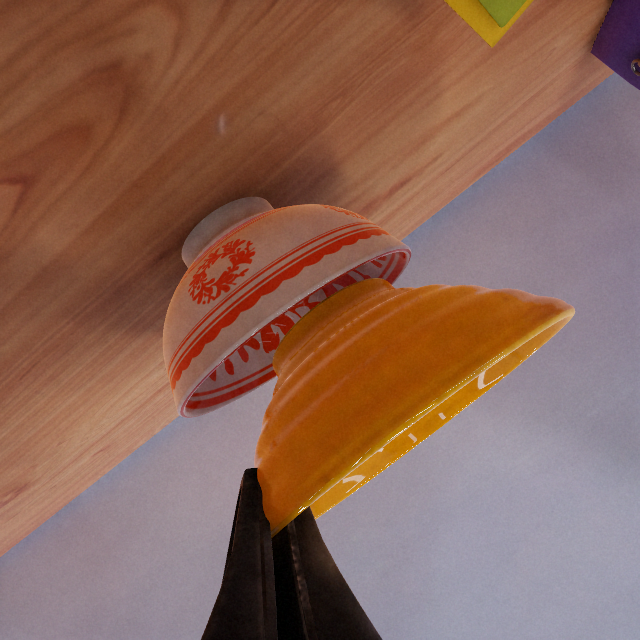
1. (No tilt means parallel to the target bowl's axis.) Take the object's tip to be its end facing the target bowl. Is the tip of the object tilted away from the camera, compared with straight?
Yes

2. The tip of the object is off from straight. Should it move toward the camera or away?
toward

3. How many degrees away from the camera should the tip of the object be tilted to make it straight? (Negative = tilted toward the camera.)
-12°

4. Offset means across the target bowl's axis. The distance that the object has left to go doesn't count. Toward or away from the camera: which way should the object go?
Away from the camera

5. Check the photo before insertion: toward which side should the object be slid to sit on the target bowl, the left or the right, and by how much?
The left, 12.3 mm
